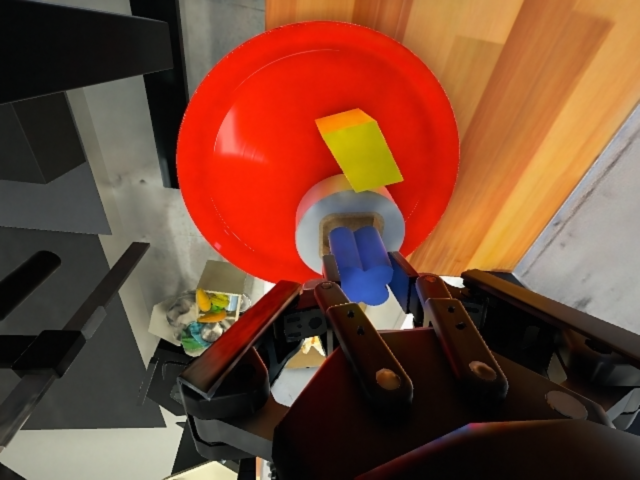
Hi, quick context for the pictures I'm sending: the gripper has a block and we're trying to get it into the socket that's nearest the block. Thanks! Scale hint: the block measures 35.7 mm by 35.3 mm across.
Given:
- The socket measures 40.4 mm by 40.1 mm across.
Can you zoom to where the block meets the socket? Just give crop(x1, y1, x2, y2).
crop(310, 180, 420, 290)
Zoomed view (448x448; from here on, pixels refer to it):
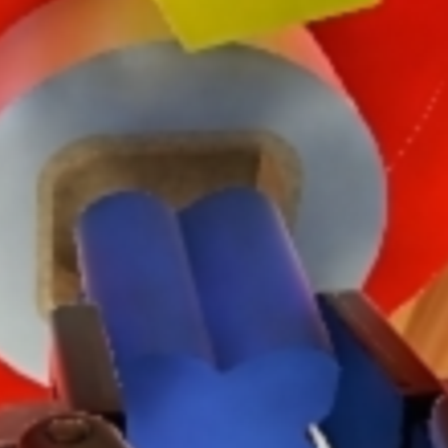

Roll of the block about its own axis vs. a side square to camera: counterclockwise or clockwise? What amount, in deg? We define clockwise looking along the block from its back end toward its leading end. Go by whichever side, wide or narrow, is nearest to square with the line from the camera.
clockwise, 16°

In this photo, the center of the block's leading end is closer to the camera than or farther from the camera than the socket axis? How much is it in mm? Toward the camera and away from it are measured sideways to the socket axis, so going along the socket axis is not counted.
farther, 3.7 mm

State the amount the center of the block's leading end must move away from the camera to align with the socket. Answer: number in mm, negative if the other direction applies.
-3.7

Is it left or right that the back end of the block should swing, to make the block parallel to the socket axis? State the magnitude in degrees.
0°

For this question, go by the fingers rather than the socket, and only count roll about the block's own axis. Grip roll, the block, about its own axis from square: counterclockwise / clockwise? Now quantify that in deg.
clockwise, 2°
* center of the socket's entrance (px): (165, 243)
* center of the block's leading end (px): (173, 271)
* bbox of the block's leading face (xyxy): [70, 184, 287, 349]
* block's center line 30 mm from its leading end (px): (204, 392)
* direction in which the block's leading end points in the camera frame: [-0.06, -0.61, 0.79]
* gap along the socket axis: 3.4 mm
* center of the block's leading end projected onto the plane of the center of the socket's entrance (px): (170, 259)
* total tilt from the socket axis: 1°
